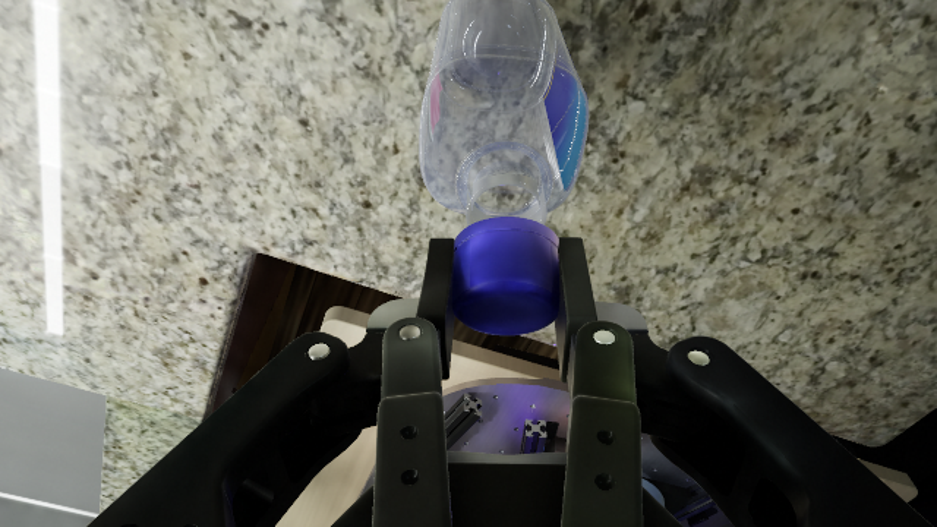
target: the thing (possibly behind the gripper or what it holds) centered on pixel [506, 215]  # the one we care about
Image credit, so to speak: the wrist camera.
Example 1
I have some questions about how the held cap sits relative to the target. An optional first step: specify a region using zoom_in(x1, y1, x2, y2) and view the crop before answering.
zoom_in(390, 130, 640, 380)
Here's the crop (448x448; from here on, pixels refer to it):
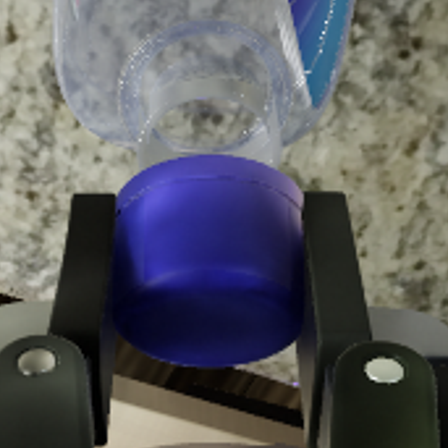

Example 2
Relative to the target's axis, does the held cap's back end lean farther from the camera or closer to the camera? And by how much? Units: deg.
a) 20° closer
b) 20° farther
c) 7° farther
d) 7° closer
b
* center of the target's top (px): [209, 153]
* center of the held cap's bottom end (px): [209, 211]
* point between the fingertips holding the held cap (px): [209, 241]
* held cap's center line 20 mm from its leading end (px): [210, 321]
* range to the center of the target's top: 18.2 cm
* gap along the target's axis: 17.4 mm
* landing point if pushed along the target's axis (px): [207, 153]
